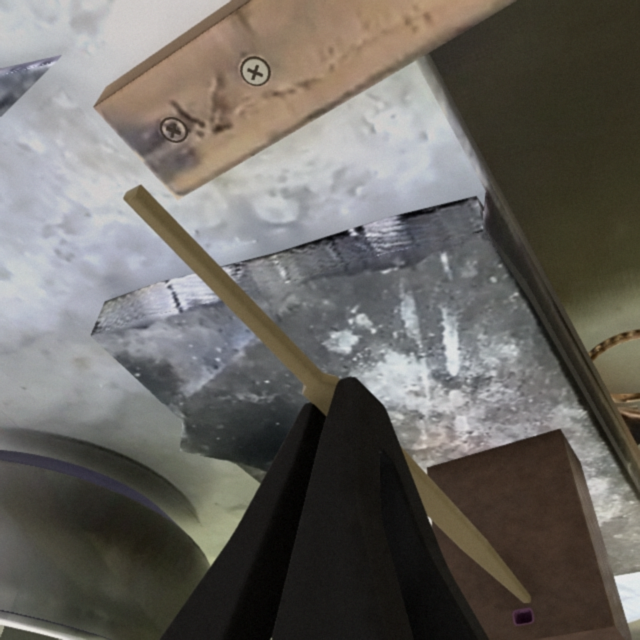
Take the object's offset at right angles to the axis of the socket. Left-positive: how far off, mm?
-3.9 mm
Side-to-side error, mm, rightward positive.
3.9 mm
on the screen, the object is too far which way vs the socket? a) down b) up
b
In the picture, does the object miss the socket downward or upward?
It misses upward in the picture.
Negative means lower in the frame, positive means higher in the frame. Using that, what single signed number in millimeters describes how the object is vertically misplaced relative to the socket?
+2.5 mm
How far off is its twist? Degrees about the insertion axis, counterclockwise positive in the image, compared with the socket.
-7
